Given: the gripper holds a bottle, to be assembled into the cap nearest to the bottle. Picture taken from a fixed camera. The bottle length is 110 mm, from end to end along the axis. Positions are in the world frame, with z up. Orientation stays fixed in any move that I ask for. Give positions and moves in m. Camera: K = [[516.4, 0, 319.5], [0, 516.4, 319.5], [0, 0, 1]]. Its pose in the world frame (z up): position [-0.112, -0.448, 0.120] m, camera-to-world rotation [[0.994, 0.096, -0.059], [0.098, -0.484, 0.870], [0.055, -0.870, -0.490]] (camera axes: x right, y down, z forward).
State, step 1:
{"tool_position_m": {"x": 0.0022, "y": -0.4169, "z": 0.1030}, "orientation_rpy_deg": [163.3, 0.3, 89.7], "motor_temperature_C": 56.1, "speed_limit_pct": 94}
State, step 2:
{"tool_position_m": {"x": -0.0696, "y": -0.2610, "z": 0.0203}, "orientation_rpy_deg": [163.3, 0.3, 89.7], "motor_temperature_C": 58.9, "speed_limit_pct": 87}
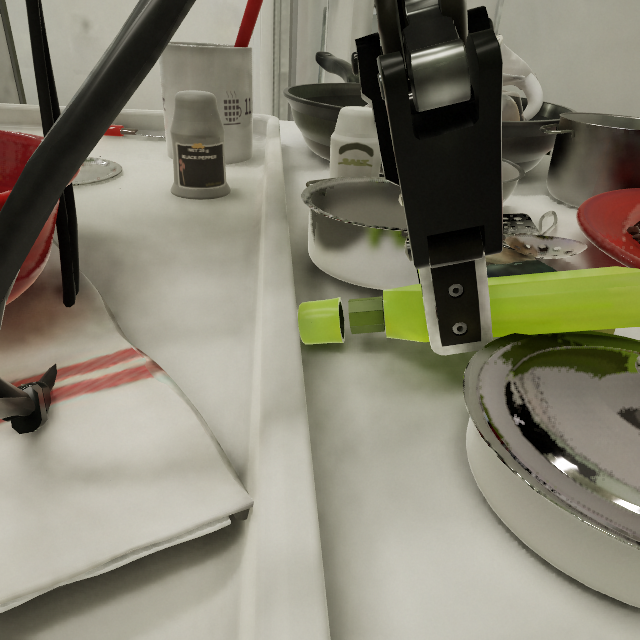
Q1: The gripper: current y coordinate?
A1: -0.2610
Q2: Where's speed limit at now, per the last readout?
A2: 87%
